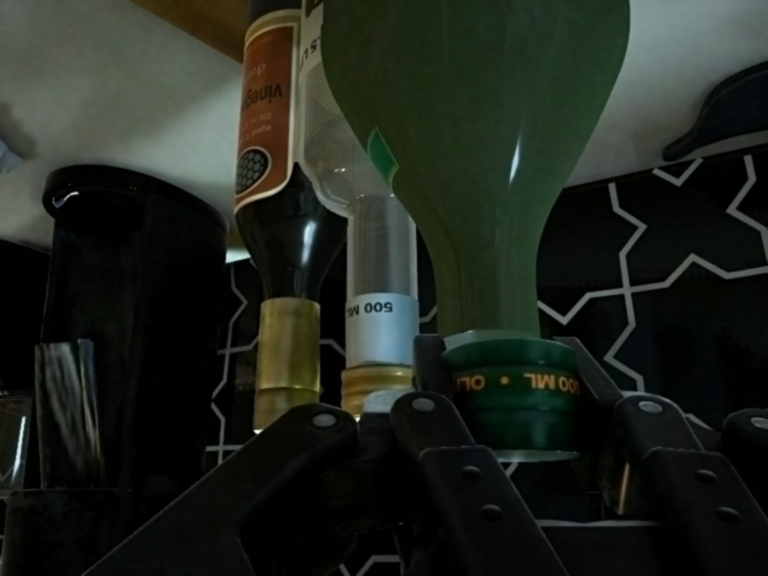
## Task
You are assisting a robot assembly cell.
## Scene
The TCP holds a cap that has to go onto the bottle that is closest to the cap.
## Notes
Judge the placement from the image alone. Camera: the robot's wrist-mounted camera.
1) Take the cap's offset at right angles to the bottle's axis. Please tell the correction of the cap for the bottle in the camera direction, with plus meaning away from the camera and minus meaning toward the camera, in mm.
+10.3 mm

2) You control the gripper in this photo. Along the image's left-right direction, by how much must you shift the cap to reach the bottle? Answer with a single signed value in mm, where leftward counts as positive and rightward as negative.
+4.1 mm

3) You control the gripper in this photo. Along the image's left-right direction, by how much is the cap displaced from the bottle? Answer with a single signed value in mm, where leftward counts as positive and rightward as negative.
-4.1 mm

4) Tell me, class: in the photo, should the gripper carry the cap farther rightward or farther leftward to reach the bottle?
It should carry it farther leftward.
